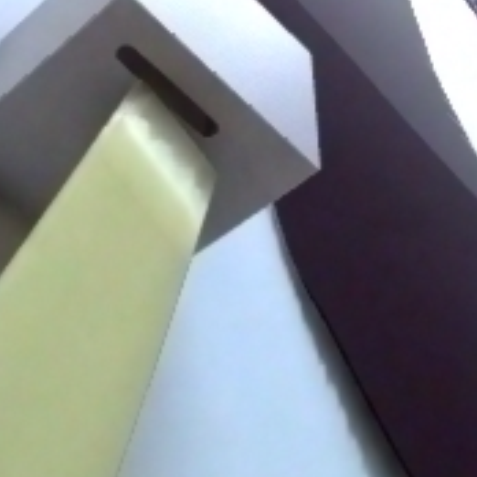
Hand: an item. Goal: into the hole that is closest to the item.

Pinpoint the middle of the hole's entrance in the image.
(168, 92)
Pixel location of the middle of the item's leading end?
(176, 131)
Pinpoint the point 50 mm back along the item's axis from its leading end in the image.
(122, 244)
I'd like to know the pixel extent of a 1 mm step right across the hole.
4.9
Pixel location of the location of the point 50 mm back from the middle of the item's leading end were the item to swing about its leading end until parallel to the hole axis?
(147, 304)
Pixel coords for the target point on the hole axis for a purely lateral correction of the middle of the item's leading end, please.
(165, 105)
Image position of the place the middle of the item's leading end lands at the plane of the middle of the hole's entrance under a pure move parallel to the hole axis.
(178, 118)
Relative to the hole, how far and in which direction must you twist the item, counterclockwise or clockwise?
Twist it 5° counterclockwise.
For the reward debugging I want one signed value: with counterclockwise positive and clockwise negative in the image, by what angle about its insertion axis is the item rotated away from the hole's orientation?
-5°
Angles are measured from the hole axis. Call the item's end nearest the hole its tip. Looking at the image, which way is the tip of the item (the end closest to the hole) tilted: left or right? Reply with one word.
right
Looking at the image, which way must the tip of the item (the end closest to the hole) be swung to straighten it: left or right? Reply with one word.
left
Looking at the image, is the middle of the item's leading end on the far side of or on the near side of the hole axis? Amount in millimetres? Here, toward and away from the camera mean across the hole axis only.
Far side, 5.8 mm
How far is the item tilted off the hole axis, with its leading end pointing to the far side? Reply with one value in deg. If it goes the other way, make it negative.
+12
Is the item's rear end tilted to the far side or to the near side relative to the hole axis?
Near side
